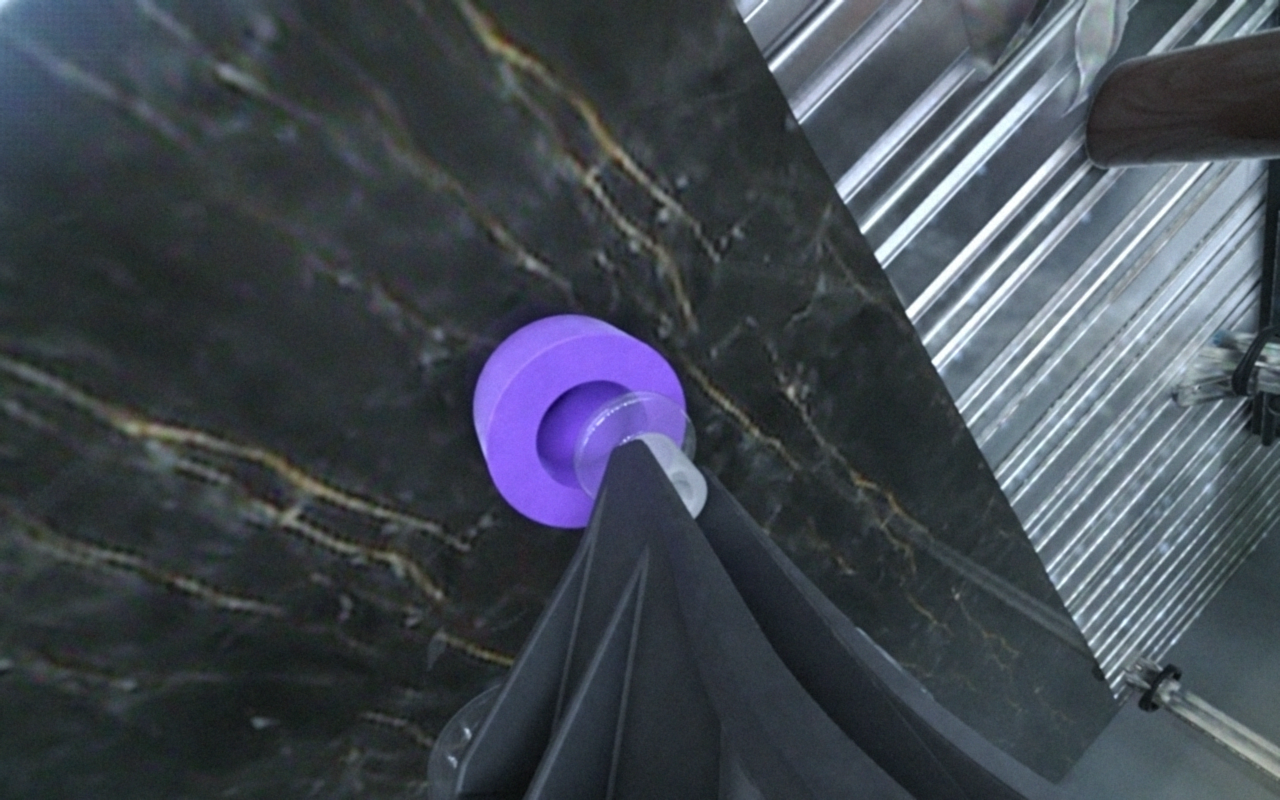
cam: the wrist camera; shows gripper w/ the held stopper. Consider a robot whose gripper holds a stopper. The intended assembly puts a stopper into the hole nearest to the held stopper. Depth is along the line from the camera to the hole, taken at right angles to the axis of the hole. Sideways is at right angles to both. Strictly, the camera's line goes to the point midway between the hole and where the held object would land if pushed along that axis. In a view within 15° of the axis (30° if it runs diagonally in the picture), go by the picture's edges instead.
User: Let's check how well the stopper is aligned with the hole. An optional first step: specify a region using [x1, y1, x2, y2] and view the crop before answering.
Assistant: [450, 320, 690, 560]
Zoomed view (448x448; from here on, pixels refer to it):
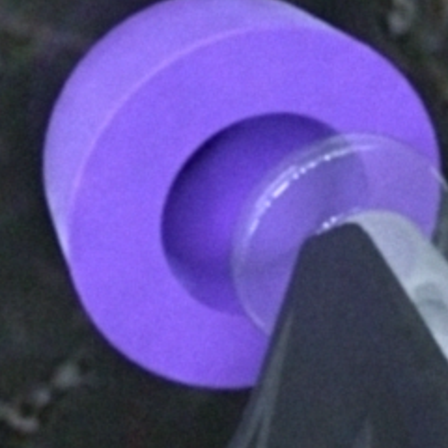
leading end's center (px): (340, 239)
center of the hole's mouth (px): (270, 217)
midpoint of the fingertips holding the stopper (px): (389, 254)
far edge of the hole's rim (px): (331, 283)
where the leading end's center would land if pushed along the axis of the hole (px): (303, 200)
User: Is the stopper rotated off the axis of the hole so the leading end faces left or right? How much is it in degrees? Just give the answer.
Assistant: right, 3 degrees
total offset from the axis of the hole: 6.6 mm
